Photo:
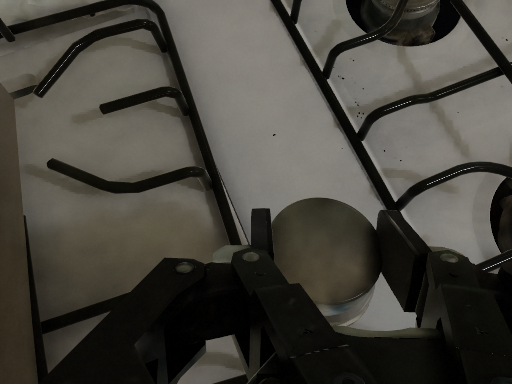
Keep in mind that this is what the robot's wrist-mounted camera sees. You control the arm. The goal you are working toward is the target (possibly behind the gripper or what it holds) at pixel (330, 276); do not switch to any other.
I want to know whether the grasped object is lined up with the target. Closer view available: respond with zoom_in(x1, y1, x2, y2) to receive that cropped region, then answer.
zoom_in(220, 154, 450, 384)
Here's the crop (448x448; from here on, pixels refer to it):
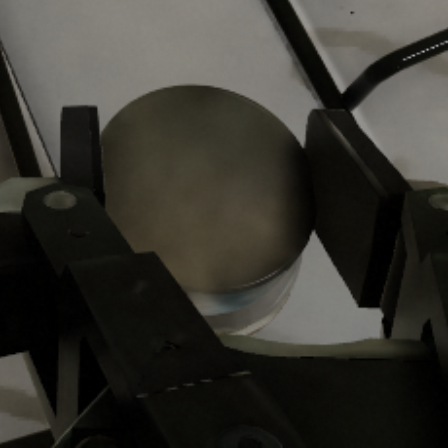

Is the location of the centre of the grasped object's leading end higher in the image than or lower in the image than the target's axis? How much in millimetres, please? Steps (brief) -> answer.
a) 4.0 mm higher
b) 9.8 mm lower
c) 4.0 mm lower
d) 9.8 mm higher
Lower end at (192, 208), target at (215, 237)
Gap along the axis ≈ 11.7 mm
Pushed straight on, it lands at (186, 219)
Its miss has a component of 18.1 px toward the top of the picture
Scale that way ≈ 4.54 px/mm
Offset = 18.1 / 4.54 = 4.0 mm
So: a

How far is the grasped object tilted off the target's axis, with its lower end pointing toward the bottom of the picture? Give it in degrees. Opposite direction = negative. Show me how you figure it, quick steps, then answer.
Lower end at (192, 208)
10 mm back along its center line: (200, 188)
If it were straight, that would be at (197, 198)
The difference has a component of 10.2 px toward the top of the picture
At about 4.99 px/mm, that's 10.2 / 4.99 = 2.0 mm
Its rear end leans asin(2.0 / 10) = 12° that way, so its lower end points toward the bottom of the picture
So: 12

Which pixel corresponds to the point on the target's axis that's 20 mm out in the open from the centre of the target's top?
(229, 219)

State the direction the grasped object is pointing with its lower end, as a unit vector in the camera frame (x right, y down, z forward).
[-0.05, 0.54, 0.84]

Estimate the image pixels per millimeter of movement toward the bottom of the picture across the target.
4.6

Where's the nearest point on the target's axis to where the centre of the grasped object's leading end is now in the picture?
(222, 227)
